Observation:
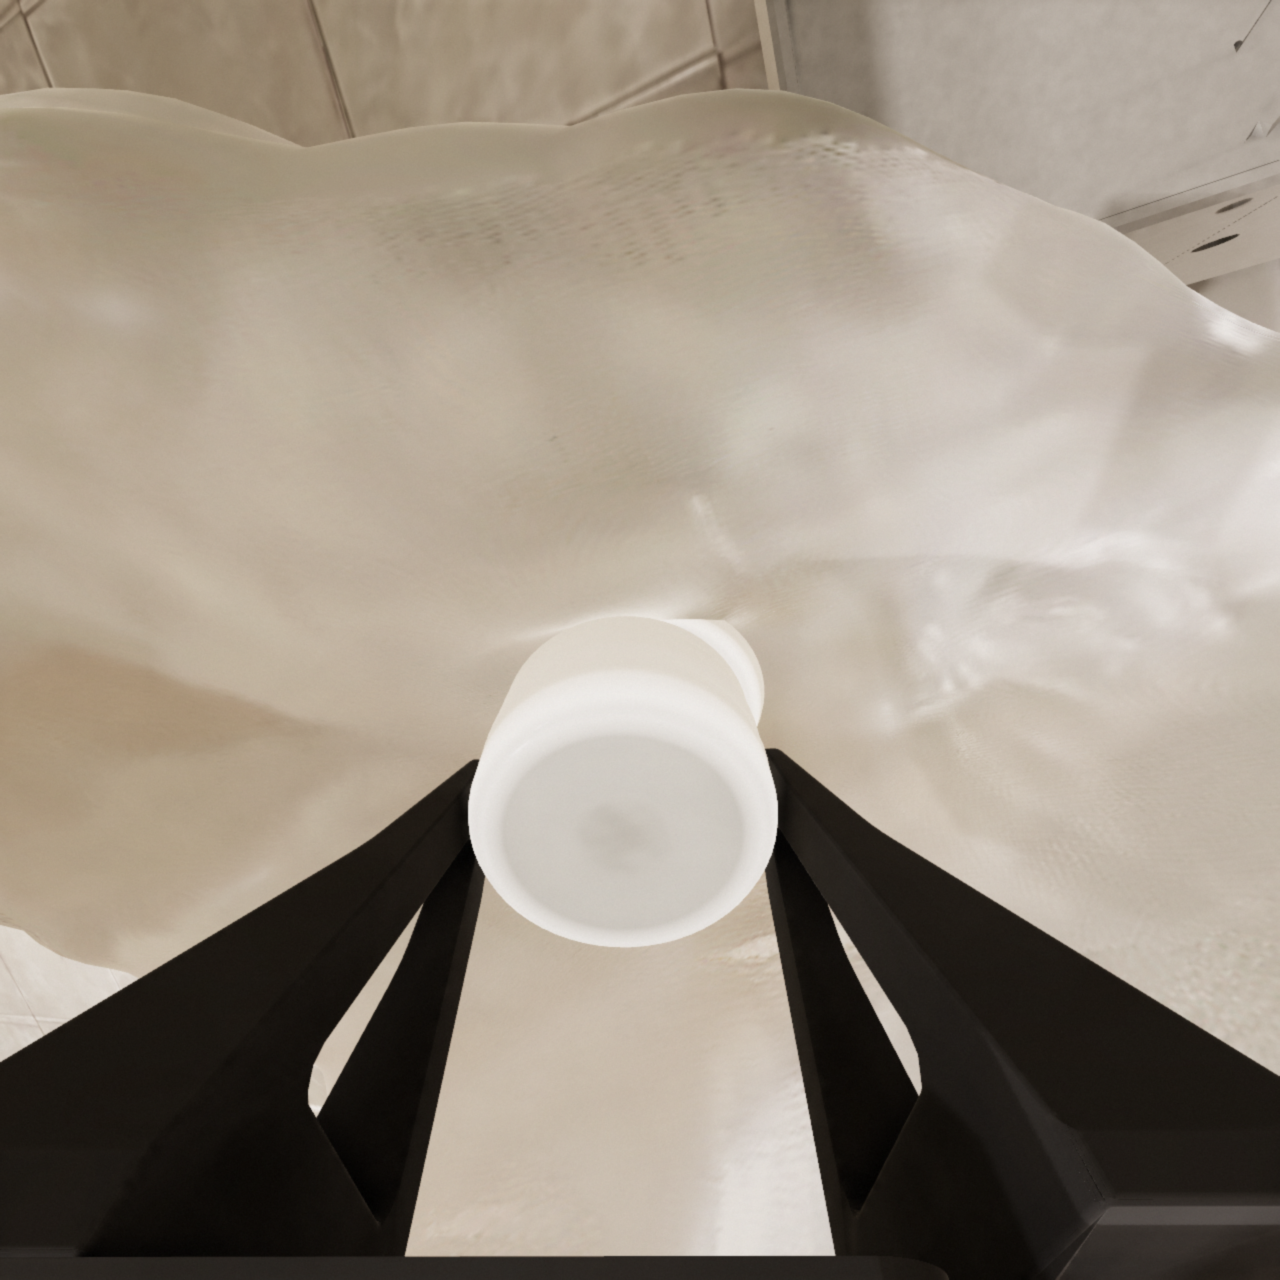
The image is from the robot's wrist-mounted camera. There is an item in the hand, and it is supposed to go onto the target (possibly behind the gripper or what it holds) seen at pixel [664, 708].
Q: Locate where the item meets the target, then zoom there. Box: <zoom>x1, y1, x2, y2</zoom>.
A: <zoom>320, 500, 870, 1050</zoom>
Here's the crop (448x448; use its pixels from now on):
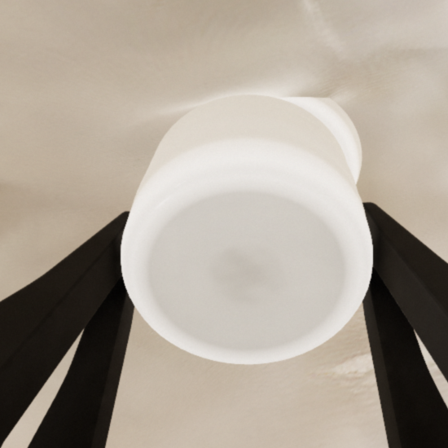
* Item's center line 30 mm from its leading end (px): (247, 262)
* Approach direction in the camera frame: [0.28, -0.26, 0.92]
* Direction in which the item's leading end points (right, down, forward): [0.00, -0.37, 0.93]
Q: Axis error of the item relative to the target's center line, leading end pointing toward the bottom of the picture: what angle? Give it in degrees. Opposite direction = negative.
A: -6
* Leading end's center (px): (249, 188)
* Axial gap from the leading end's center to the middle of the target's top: 40 mm
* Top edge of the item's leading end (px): (248, 94)
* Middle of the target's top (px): (280, 169)
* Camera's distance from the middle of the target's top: 16.8 cm
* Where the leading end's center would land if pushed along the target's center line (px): (284, 141)
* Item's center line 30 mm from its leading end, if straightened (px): (206, 247)
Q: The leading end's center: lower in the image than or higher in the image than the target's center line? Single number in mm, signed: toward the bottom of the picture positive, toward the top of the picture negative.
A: -11
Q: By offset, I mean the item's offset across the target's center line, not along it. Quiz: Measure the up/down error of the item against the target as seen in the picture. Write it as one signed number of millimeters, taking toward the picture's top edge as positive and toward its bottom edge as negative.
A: +11 mm
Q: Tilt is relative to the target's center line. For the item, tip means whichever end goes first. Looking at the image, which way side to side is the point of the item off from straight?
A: Left
